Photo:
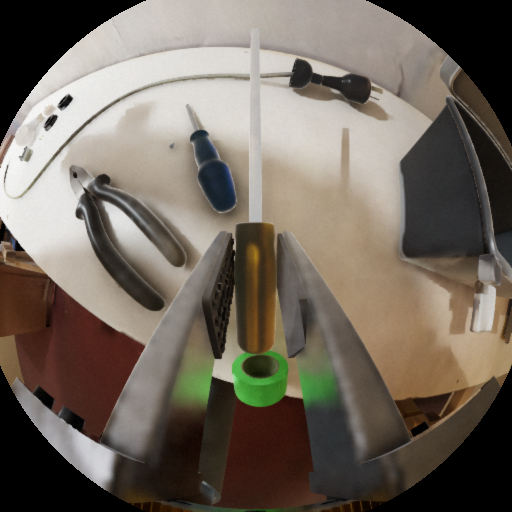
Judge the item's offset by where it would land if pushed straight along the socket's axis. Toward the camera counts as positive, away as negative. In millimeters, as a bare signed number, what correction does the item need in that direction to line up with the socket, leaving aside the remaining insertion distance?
-3.0
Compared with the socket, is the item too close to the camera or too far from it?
Too close
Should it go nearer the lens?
No
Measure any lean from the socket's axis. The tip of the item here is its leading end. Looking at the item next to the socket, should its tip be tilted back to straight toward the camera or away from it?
Its tip should be tilted back away from the camera.
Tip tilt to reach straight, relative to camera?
2° away from the camera.
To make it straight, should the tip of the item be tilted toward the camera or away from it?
The tip should be tilted 2° away from the camera.
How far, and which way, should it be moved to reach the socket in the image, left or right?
2.0 mm right
